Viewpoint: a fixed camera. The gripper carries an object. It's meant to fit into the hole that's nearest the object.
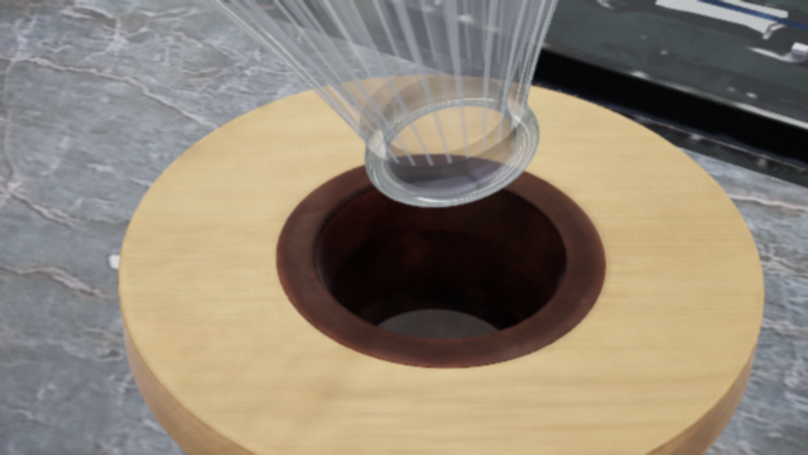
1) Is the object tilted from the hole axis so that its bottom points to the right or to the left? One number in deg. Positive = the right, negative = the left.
13
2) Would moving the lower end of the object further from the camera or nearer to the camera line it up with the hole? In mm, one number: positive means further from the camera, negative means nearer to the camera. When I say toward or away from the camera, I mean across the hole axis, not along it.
-14.6
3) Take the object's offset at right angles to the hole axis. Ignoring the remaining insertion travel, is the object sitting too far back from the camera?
Yes.
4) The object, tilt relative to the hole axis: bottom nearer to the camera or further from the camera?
further
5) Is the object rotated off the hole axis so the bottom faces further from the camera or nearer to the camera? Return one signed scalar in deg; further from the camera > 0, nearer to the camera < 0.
3
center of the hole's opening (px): x=440, y=252
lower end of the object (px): x=452, y=150
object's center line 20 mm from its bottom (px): x=431, y=66
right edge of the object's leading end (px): x=540, y=138
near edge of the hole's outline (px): x=437, y=337
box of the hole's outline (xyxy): [317, 177, 564, 336]
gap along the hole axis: 12.9 mm
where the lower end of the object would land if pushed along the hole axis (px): x=450, y=204
